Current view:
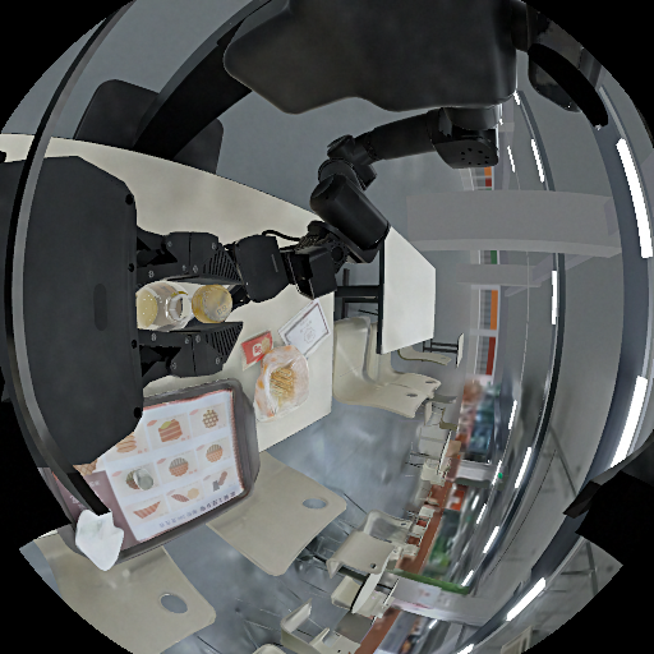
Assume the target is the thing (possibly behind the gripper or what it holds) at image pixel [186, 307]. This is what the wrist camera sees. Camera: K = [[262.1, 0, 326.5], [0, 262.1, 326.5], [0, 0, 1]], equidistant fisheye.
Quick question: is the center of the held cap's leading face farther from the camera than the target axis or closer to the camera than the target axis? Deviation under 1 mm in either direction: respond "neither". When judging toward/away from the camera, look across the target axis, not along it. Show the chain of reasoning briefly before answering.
Leading end at (206, 304), target at (186, 307)
Gap along the axis ≈ 31.2 mm
Pushed straight on, it lands at (190, 305)
Its miss has a component of 4.3 px farther from the camera
Scale that way ≈ 0.95 px/mm
Offset = 4.3 / 0.95 = 4.5 mm
Answer: Farther
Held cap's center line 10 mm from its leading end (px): (213, 303)
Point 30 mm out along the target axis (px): (201, 307)
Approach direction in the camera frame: [-0.83, -0.04, 0.55]
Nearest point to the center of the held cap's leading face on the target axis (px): (202, 307)
